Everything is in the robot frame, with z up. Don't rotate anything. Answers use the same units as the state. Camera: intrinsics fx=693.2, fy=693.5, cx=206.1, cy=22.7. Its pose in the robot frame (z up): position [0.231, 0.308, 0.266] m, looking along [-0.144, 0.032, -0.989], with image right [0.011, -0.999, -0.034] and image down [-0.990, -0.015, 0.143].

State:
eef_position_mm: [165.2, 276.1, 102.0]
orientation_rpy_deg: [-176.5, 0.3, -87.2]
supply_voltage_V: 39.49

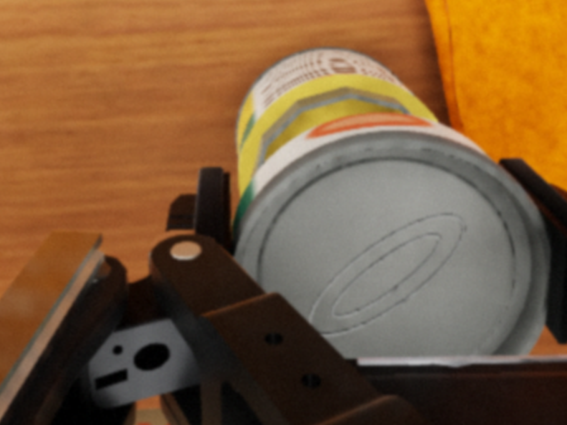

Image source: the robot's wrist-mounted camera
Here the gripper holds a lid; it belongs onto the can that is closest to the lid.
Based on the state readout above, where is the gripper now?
[165.2, 276.1, 102.0]
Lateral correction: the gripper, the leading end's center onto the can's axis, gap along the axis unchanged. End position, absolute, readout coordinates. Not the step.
[160.7, 273.5, 102.0]
